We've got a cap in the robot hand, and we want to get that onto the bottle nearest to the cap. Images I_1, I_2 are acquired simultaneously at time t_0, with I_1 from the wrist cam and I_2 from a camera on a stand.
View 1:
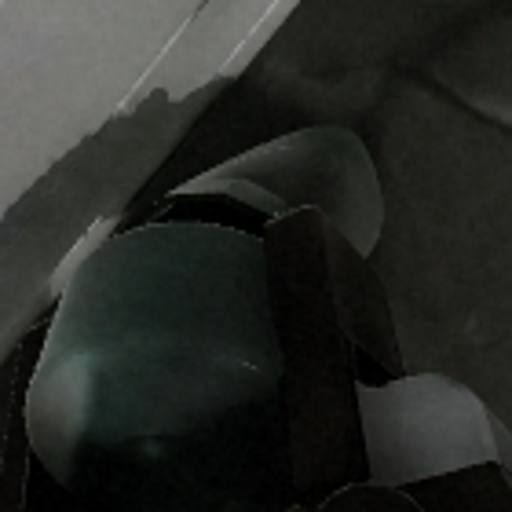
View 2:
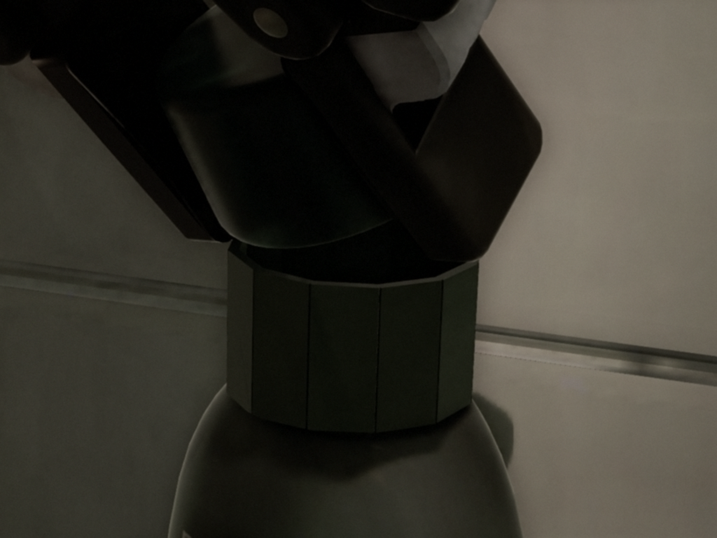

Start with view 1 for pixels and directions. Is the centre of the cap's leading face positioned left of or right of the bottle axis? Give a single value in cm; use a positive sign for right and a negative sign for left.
-0.02

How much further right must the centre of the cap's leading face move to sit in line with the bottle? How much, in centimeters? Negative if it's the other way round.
0.02

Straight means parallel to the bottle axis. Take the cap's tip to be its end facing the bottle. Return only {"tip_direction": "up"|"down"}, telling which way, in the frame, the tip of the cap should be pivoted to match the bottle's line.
{"tip_direction": "down"}

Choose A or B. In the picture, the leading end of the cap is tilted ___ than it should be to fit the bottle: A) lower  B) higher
B

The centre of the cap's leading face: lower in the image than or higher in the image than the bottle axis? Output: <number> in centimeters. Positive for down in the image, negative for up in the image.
0.02

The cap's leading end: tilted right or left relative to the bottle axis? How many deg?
Left, 4°

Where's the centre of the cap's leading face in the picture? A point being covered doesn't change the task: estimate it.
(189, 315)

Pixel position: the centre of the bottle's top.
(204, 296)

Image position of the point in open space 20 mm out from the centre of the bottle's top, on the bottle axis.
(174, 336)

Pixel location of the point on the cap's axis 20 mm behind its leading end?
(169, 429)

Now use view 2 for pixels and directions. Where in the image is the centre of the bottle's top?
(355, 245)

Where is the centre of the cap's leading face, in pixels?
(354, 172)

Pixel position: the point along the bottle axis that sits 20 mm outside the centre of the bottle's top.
(358, 94)

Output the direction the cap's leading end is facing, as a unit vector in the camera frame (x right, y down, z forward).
[0.38, 0.79, 0.49]

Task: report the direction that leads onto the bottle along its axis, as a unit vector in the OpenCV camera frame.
[-0.02, 0.95, 0.31]

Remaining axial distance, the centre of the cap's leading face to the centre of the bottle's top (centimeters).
0.97 cm

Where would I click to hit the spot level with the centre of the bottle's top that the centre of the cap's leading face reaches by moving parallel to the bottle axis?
(352, 245)

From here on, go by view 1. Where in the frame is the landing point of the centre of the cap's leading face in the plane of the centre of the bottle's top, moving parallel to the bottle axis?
(202, 298)
